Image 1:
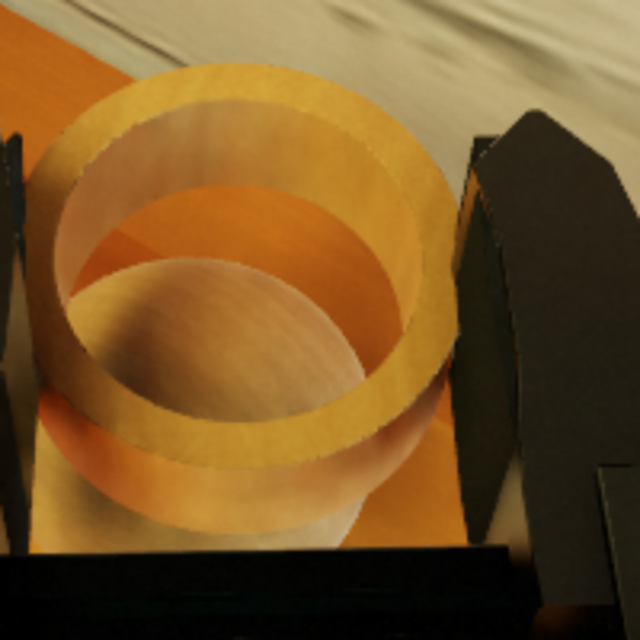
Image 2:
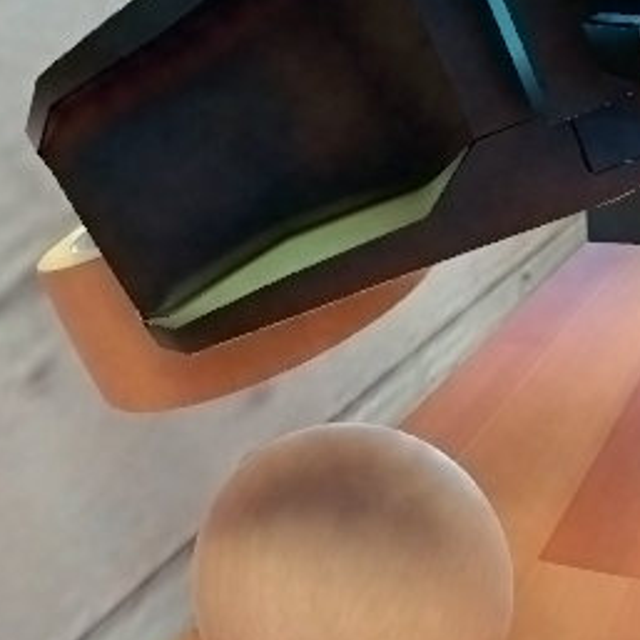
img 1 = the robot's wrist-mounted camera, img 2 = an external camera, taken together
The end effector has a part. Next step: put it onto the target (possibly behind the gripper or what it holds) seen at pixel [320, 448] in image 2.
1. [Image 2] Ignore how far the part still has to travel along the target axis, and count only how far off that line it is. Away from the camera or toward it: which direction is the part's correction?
Toward the camera.
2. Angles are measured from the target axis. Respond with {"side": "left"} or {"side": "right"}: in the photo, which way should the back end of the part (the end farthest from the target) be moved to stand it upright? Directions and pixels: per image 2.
{"side": "right"}
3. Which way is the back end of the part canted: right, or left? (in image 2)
It's canted left.
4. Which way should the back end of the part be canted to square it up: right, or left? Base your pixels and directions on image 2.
It should be canted right.
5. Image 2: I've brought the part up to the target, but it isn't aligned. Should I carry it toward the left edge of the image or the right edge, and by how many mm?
The right edge, 3.0 mm
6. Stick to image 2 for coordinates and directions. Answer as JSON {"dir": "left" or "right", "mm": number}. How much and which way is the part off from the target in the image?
{"dir": "left", "mm": 3.0}
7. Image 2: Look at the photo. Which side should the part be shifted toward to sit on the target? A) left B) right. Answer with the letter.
B
